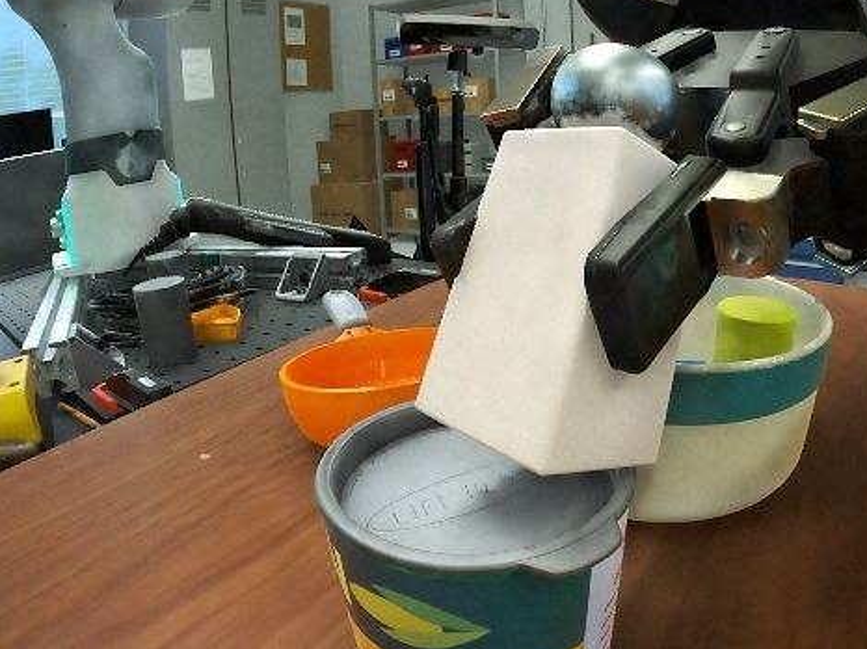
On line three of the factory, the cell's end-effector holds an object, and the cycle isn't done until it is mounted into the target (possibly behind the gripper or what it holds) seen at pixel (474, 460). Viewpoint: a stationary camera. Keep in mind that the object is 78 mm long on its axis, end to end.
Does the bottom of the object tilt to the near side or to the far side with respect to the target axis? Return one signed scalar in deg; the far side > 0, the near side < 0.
-16
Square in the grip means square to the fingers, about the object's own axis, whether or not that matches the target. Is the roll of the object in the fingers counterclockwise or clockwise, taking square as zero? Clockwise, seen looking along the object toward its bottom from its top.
Clockwise
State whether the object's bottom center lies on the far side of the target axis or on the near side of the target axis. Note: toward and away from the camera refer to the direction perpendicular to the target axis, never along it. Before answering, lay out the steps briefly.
Bottom at (535, 440), target at (474, 460)
Gap along the axis ≈ 8.0 mm
Pushed straight in, it lands at (535, 474)
Its miss has a component of 15.7 px to the near side
Scale that way ≈ 2.71 px/mm
Offset = 15.7 / 2.71 = 5.8 mm
Final answer: Near side
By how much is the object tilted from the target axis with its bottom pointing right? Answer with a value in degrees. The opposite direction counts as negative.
-15
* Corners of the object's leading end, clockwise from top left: (410, 408), (533, 414), (657, 467), (540, 479)
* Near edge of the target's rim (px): (468, 556)
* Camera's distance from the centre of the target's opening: 12.4 cm
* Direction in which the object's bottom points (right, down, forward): [-0.24, 0.97, 0.04]
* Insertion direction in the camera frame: [0.04, 0.95, 0.31]
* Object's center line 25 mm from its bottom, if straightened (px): (535, 316)
